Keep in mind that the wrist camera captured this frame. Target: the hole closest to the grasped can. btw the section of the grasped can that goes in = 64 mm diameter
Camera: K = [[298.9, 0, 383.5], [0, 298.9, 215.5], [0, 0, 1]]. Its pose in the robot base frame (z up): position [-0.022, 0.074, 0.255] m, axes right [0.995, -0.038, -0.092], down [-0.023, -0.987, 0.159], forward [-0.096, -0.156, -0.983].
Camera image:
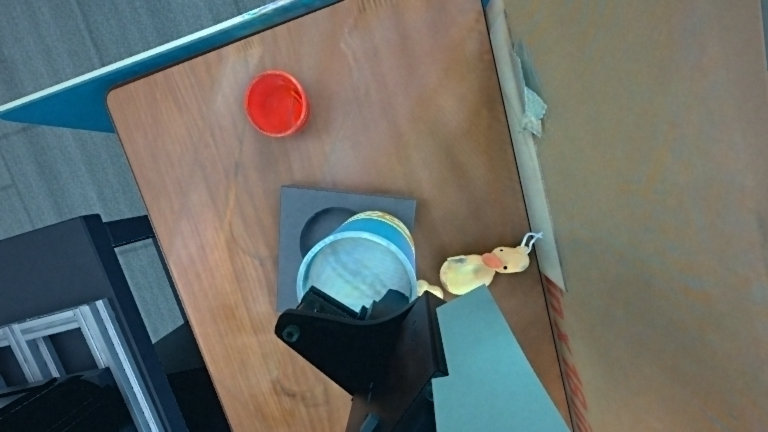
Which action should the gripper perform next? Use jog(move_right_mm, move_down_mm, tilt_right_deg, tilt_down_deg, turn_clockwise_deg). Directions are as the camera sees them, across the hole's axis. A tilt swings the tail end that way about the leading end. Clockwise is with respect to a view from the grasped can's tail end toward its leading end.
jog(-30.0, -2.0, 0, 0, 0)
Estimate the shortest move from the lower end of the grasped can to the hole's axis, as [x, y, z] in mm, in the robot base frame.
[-29.9, 3.1, 0.0]
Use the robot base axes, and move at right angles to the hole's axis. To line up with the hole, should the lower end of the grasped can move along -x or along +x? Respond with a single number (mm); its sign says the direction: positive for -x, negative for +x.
29.9
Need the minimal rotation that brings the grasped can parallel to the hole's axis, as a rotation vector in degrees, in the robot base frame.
[0, 0, 0]
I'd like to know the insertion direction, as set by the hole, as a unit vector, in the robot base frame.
[0.00, 0.00, -1.00]
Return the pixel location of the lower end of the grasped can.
[373, 251]
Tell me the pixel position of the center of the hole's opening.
[338, 246]
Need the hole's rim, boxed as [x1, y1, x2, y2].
[299, 206, 377, 283]
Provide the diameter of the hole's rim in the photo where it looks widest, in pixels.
80
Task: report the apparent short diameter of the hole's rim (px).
75
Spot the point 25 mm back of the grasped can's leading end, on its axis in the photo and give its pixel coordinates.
[369, 260]
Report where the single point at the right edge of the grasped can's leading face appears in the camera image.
[414, 252]
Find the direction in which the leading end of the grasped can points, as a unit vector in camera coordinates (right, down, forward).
[0.09, -0.16, 0.98]
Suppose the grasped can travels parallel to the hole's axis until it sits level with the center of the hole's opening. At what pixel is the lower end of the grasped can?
[374, 249]
